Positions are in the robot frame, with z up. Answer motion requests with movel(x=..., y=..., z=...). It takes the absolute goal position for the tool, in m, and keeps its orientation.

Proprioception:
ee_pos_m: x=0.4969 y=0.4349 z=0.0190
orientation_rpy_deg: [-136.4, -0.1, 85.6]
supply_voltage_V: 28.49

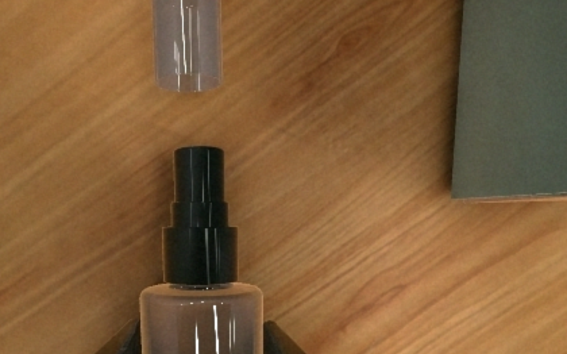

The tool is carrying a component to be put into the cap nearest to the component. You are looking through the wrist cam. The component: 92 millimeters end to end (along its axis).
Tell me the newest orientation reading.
[-136.4, -0.1, 85.6]
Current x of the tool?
0.4969 m
